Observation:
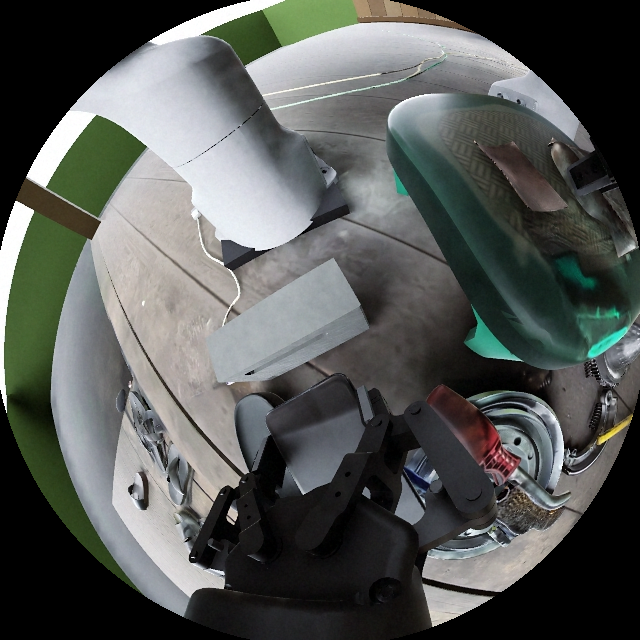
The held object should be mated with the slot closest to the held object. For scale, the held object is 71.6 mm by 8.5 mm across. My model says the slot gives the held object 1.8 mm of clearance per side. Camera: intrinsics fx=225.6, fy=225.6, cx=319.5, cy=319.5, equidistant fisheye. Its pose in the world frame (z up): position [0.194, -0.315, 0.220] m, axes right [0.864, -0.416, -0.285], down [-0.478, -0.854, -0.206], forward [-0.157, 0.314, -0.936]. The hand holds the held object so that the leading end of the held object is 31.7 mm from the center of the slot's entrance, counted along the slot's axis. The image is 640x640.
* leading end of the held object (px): (300, 393)
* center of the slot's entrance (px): (284, 356)
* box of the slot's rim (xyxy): [244, 332, 327, 375]
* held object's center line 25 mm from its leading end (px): (316, 425)
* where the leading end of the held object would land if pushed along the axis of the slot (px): (282, 353)
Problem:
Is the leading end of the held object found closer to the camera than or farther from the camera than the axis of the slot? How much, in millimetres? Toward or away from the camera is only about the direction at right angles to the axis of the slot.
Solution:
Unclear from this view: probably between 14 mm closer and 0 mm. A closer look or another angle would help.
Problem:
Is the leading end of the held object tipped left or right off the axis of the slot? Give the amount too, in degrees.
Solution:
3° left
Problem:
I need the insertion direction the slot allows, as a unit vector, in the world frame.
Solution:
[0.00, 1.00, 0.00]
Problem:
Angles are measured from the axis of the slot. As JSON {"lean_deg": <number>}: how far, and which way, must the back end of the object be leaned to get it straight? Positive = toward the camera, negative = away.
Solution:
{"lean_deg": -7}
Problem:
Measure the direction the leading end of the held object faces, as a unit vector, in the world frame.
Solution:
[-0.09, 0.99, -0.09]
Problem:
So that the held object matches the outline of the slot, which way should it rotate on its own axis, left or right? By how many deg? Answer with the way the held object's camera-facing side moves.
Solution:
0°
